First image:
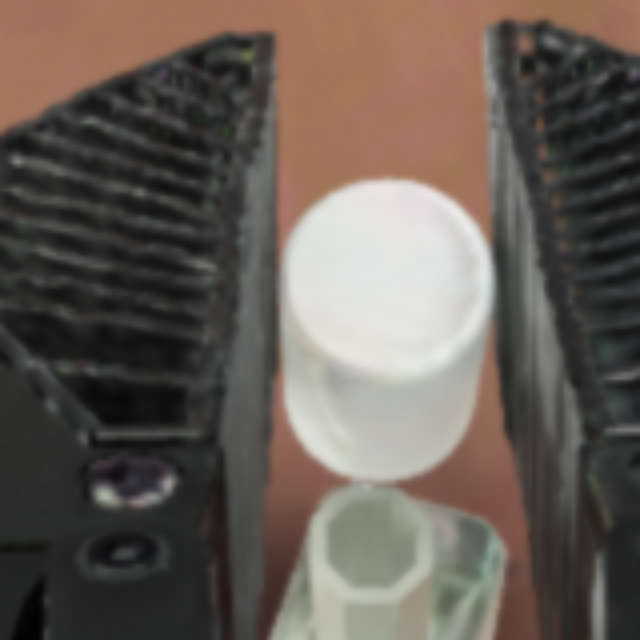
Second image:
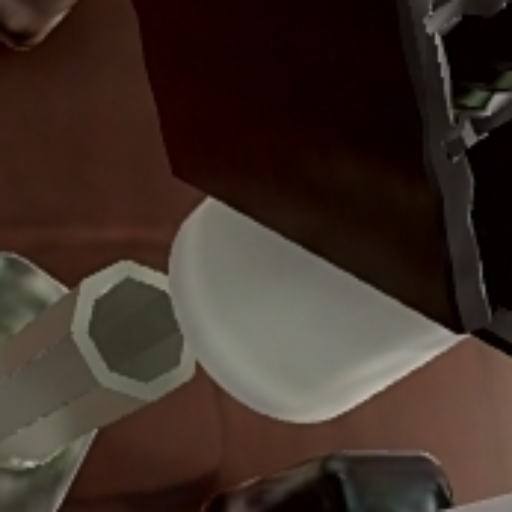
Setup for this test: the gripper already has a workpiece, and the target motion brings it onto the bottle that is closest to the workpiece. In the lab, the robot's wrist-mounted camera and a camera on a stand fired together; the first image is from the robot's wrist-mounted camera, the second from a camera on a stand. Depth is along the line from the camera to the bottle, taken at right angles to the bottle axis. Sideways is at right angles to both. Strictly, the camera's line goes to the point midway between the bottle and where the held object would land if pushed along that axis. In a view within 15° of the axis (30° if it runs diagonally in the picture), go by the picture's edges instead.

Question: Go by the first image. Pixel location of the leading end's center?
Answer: (379, 389)
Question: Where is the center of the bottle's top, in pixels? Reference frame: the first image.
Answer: (371, 543)
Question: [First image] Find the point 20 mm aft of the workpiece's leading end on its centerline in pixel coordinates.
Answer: (384, 317)
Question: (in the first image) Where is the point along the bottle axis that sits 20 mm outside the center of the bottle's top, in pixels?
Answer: (372, 465)
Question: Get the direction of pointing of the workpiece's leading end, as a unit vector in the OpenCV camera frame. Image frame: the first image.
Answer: [0.04, 0.30, 0.95]
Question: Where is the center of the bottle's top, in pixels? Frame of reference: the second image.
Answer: (137, 330)
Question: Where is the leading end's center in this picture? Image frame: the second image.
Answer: (279, 304)
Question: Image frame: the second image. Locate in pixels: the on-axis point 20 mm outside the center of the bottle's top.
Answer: (268, 248)
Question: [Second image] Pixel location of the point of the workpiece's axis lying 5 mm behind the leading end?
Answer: (323, 270)
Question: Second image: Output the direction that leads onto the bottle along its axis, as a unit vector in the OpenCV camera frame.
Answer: [-0.49, 0.33, 0.81]
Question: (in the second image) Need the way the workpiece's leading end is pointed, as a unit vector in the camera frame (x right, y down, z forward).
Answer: [-0.49, 0.44, 0.75]
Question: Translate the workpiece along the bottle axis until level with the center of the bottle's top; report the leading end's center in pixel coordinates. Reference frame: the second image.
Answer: (120, 390)
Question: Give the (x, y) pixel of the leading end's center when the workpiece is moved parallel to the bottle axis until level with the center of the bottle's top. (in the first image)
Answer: (378, 486)
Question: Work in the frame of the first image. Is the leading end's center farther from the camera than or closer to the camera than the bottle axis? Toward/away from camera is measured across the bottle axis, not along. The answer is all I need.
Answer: Farther
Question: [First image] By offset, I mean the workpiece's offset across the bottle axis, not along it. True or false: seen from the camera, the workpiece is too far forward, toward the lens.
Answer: False
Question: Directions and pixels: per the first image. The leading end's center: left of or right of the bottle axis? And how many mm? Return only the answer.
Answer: 1 mm right
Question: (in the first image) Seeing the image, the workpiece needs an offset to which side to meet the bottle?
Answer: The left
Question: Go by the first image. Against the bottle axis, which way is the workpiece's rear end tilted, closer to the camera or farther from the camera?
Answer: Closer
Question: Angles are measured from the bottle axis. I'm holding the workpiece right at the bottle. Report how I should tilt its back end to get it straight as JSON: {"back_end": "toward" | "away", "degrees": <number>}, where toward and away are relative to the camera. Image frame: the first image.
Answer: {"back_end": "away", "degrees": 7}
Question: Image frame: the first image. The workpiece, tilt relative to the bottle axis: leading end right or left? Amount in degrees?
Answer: 1 deg left
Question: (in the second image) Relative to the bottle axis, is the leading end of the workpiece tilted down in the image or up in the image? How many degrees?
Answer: 6 deg down
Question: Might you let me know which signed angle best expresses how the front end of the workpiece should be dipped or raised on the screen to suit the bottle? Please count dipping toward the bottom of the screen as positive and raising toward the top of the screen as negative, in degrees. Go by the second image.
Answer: -6°
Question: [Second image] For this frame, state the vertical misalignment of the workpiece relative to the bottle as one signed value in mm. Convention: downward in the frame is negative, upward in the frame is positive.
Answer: -4 mm
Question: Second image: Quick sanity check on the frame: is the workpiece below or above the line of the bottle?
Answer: Below
